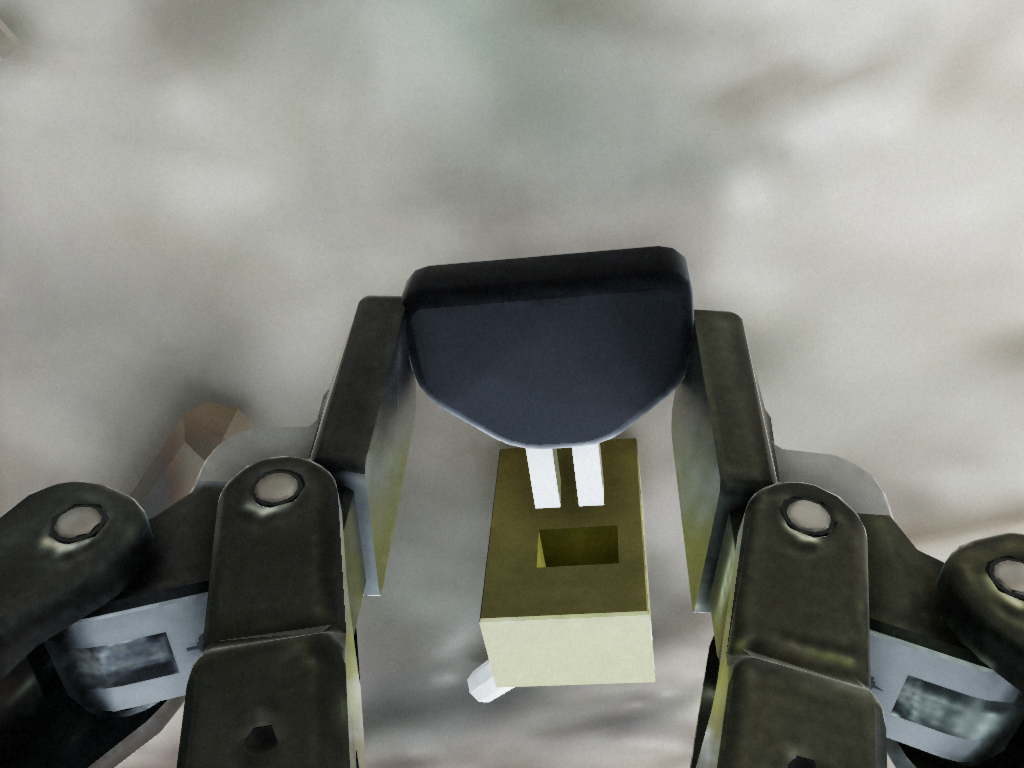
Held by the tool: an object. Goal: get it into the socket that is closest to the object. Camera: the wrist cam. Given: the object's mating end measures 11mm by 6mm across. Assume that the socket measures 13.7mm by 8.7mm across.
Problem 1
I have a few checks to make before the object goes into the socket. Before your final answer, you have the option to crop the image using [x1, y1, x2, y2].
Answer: [420, 310, 740, 630]
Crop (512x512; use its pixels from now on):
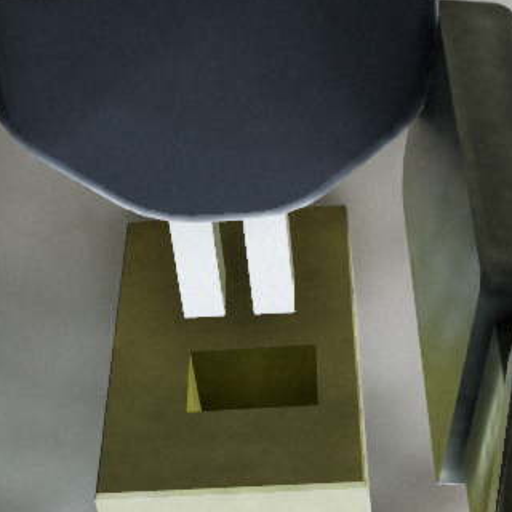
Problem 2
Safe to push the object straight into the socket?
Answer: Yes. It's lined up and straight, so slide it straight in.
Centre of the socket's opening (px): (252, 377)
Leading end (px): (239, 293)
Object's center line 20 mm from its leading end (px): (219, 137)
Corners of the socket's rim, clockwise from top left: (190, 351), (315, 344), (318, 405), (186, 412)
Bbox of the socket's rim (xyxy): [186, 344, 318, 412]
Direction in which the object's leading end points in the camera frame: [0.13, 0.80, 0.59]
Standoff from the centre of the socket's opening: 12 mm
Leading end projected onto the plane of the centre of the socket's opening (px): (252, 378)
